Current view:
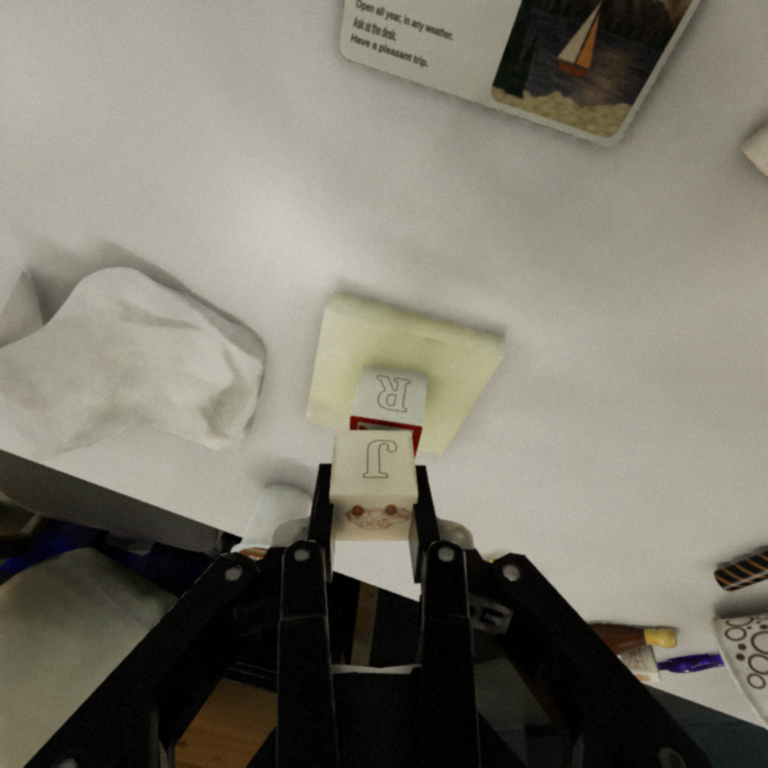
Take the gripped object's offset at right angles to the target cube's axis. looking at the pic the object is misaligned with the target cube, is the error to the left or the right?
to the left

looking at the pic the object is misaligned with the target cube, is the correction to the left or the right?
to the right

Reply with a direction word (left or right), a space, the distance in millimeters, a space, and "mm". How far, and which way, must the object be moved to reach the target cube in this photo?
right 4 mm

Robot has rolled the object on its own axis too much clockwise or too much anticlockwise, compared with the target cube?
anticlockwise

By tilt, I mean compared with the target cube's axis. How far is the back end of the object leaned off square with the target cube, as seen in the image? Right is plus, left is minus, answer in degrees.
9°

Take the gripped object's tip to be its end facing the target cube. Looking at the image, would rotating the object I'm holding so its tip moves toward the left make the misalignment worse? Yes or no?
Yes

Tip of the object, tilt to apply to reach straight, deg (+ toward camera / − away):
7°
